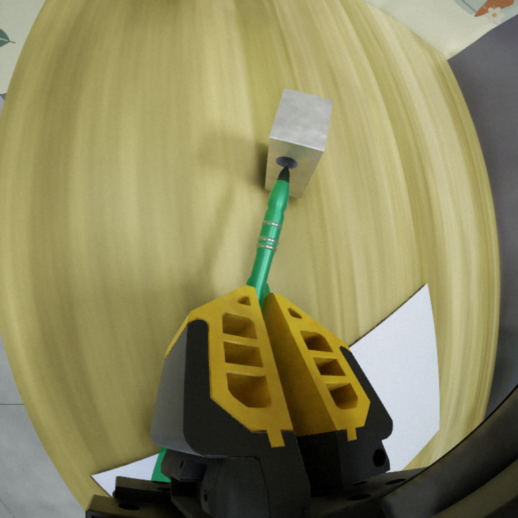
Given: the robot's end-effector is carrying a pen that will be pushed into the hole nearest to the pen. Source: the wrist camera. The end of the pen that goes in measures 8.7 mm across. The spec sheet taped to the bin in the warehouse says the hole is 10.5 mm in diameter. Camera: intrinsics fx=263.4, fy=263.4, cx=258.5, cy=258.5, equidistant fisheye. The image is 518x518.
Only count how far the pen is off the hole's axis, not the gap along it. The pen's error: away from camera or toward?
Away from the camera.
